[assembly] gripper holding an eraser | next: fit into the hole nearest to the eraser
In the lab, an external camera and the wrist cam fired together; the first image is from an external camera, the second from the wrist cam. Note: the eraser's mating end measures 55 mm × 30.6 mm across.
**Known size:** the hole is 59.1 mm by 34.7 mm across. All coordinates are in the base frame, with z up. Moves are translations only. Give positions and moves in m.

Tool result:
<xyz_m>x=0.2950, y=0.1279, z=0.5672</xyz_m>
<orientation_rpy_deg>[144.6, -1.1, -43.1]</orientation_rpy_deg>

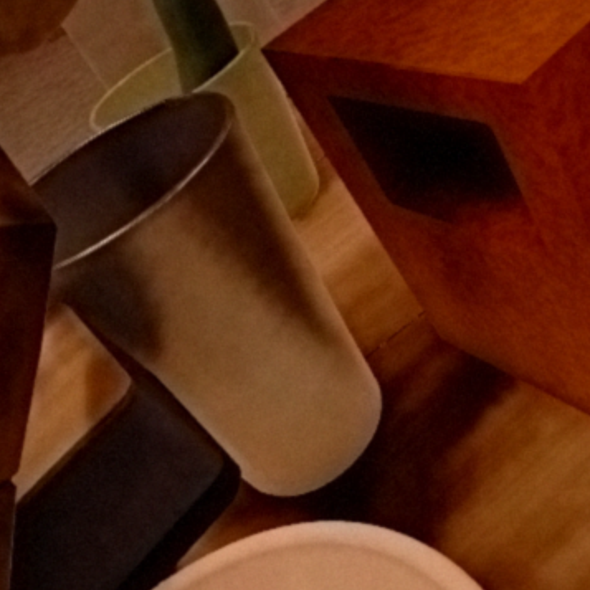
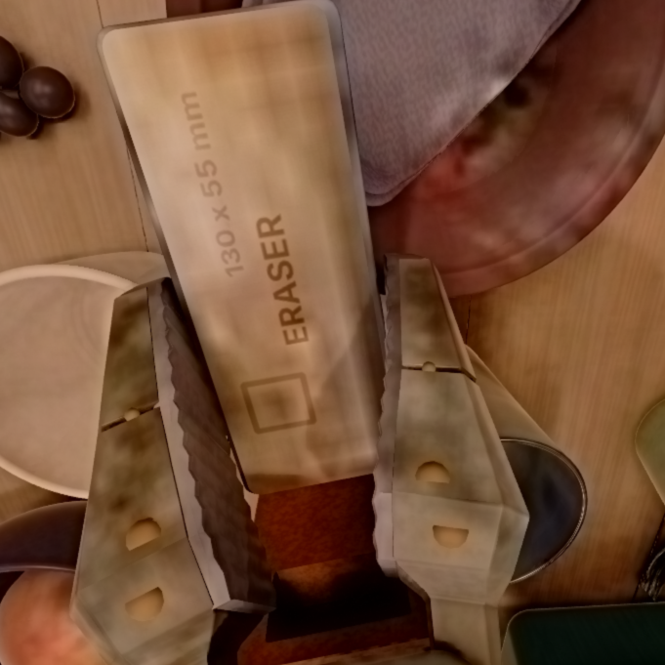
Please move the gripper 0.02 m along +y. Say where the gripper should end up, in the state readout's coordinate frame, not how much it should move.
x=0.2950, y=0.1479, z=0.5672
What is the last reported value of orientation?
[144.6, -1.1, -43.1]
